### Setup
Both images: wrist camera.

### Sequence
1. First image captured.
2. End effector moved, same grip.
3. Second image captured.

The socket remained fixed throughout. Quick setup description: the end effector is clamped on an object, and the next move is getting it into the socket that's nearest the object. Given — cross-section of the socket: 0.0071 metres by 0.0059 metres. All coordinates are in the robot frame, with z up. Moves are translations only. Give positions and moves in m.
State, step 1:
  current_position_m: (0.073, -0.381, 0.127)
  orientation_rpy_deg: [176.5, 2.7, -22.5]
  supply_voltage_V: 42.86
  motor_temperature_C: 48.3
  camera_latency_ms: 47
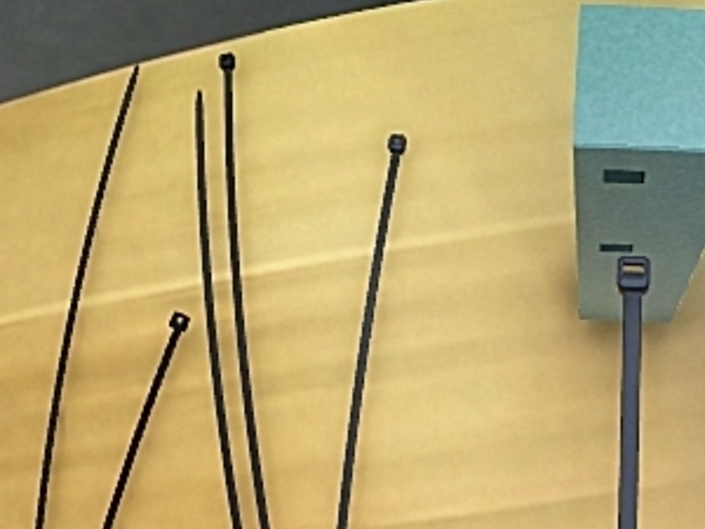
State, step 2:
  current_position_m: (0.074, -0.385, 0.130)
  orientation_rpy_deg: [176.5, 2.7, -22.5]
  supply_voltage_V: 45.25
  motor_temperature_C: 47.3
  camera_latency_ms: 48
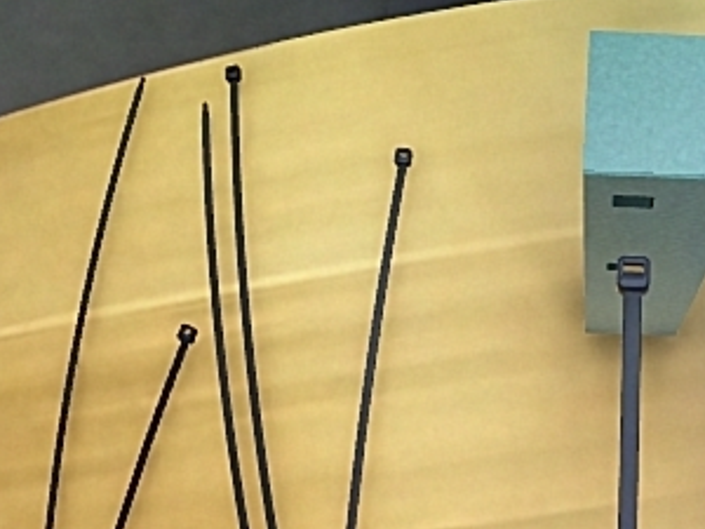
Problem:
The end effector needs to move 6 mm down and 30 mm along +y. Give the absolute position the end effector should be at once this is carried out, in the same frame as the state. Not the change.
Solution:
(0.074, -0.355, 0.124)
